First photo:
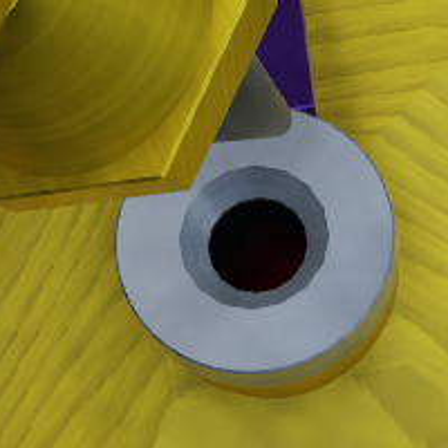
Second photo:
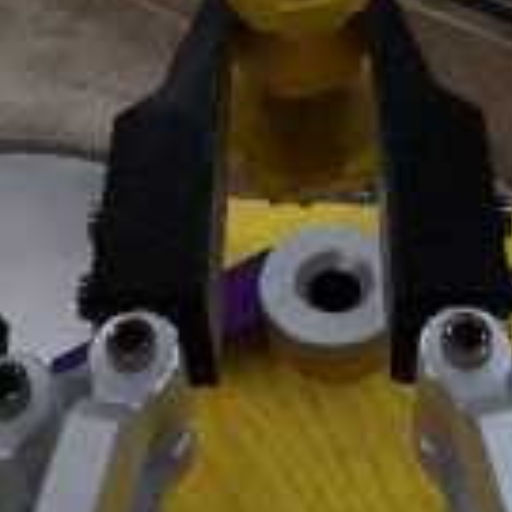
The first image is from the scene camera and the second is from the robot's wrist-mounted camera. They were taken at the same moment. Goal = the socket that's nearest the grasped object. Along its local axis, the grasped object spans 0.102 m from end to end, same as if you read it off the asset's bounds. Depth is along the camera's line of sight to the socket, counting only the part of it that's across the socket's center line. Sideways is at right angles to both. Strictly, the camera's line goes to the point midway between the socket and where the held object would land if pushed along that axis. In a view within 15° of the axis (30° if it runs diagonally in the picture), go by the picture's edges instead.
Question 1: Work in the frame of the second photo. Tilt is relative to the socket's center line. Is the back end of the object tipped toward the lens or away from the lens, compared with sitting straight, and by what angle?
Toward the lens, 20.2°

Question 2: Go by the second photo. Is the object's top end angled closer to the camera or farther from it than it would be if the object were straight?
It's angled closer to the camera.

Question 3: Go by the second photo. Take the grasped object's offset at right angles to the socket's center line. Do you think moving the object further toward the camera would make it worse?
No

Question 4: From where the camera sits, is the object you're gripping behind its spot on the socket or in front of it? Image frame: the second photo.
Behind

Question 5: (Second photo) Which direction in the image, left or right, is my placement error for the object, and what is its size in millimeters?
Left, 5.2 mm
